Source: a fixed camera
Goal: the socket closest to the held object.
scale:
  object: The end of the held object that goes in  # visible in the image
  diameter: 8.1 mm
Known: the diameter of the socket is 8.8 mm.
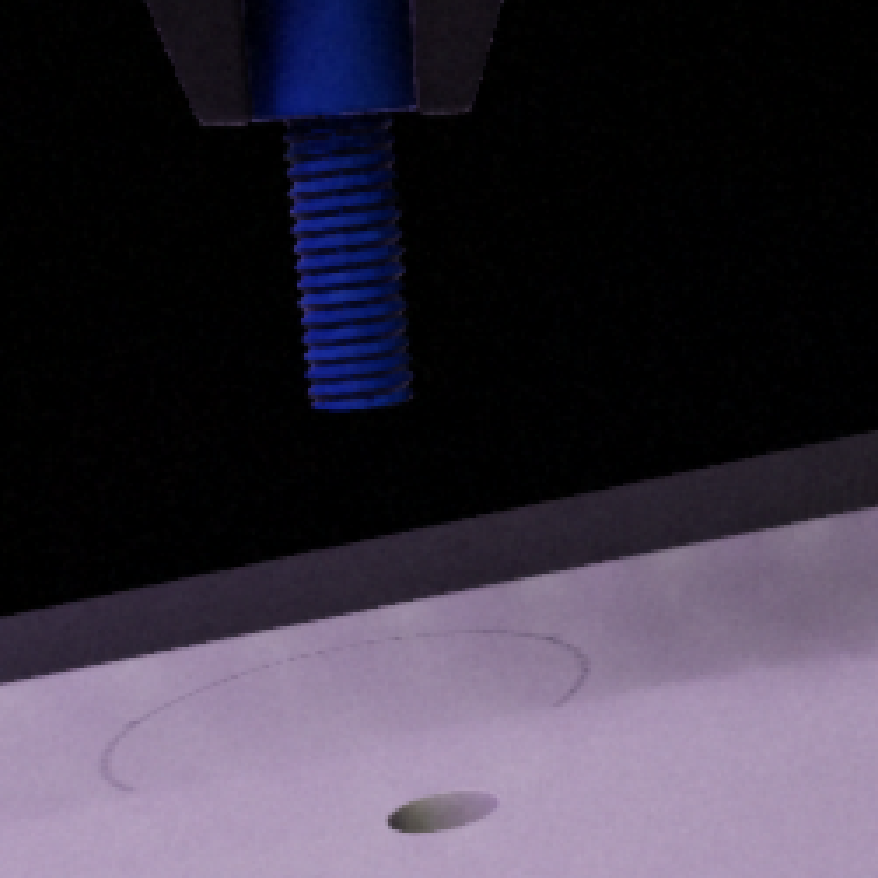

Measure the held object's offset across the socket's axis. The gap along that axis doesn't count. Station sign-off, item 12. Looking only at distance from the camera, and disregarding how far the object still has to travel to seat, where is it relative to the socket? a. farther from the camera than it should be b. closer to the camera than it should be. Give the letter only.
a
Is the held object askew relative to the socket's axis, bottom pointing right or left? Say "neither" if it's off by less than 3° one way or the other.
Left
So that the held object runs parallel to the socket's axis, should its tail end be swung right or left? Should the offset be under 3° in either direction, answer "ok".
Left
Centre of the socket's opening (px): (442, 809)
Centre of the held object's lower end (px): (361, 401)
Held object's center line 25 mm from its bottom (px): (331, 44)
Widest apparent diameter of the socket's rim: 110 px
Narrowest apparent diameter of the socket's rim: 36 px
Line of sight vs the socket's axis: 71°
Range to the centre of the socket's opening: 15.6 cm
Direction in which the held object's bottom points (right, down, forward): [0.07, 0.93, 0.37]
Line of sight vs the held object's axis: 82°
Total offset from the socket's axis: 2.2 mm
